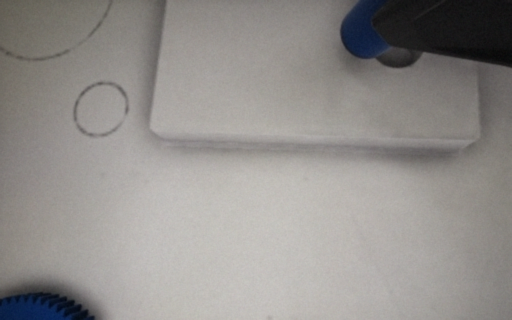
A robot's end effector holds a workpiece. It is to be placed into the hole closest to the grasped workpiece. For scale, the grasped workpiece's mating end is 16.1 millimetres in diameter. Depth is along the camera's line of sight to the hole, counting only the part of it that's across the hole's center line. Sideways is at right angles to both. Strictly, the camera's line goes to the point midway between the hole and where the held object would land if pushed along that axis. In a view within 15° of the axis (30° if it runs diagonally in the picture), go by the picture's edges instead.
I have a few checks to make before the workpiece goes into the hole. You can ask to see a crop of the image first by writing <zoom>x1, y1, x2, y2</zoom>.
<zoom>270, 0, 450, 180</zoom>
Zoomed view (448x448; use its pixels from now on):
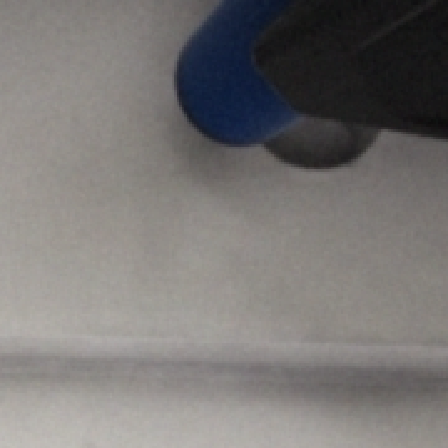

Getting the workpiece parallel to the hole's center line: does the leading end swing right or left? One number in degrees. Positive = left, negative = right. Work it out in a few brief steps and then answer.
Leading end at [237, 82]
10 mm back along its center line: [272, 52]
If it were straight, that would be at [250, 33]
The difference has a component of 26.5 px right
At about 9.17 px/mm, that's 26.5 / 9.17 = 2.9 mm
Its top leans asin(2.9 / 10) = 17° that way, so its leading end points left
=> -17

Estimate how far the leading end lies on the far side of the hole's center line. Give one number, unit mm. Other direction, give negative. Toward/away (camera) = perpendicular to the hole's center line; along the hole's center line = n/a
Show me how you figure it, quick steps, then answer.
Leading end at [237, 82], hole at [316, 108]
Gap along the axis ≈ 10.6 mm
Pushed straight in, it lands at [226, 125]
Its miss has a component of 39.5 px towards the camera
Scale that way ≈ 7.02 px/mm
Offset = 39.5 / 7.02 = 5.6 mm
=> -5.6

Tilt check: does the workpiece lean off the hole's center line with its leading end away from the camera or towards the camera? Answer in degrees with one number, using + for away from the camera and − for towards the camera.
8
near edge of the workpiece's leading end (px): [214, 143]
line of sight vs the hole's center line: 31 degrees
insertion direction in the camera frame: [0.14, 0.22, 0.97]
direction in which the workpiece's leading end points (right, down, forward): [-0.09, 0.00, 1.00]
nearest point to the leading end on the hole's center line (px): [336, 63]
